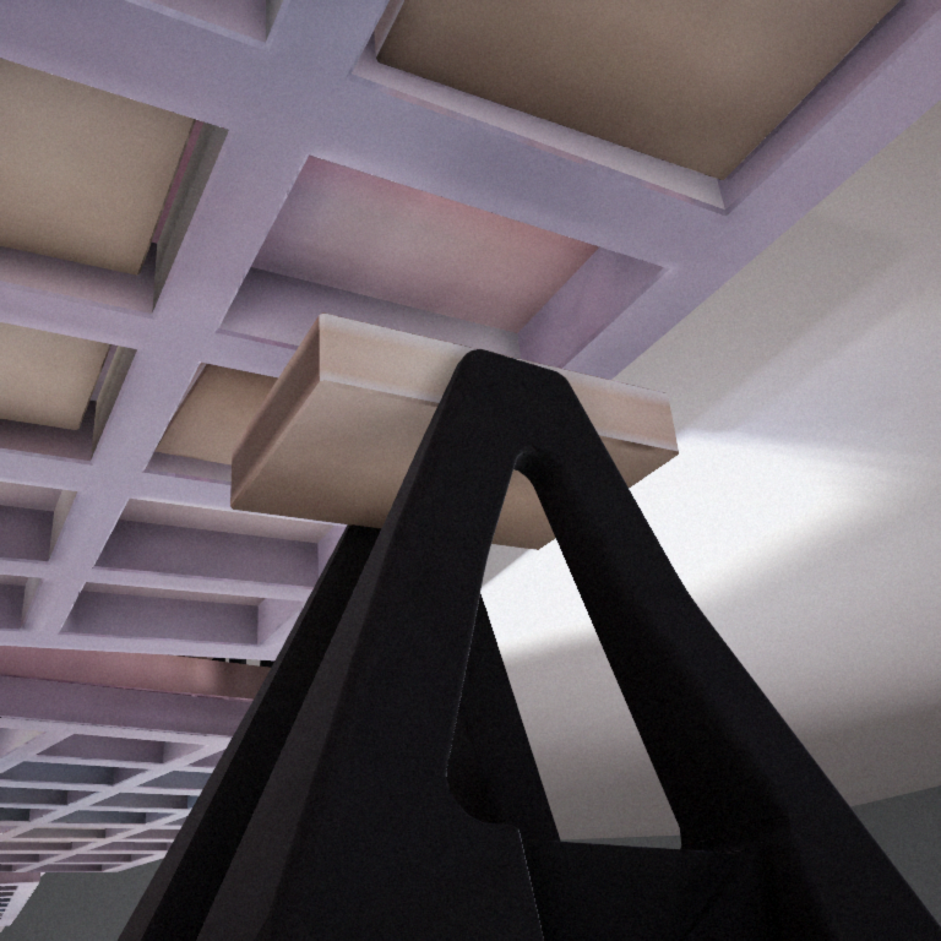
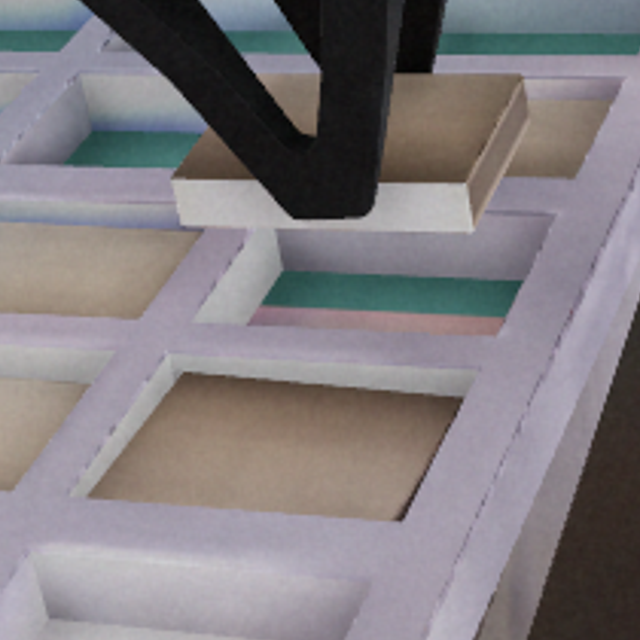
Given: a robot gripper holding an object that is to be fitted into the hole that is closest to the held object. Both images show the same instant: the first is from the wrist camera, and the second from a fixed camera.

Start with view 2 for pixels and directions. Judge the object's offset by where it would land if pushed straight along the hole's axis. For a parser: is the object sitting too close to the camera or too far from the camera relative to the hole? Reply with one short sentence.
It is too close to the camera.
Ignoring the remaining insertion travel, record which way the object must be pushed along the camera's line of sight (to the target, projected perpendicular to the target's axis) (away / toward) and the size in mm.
Away, 2.1 mm
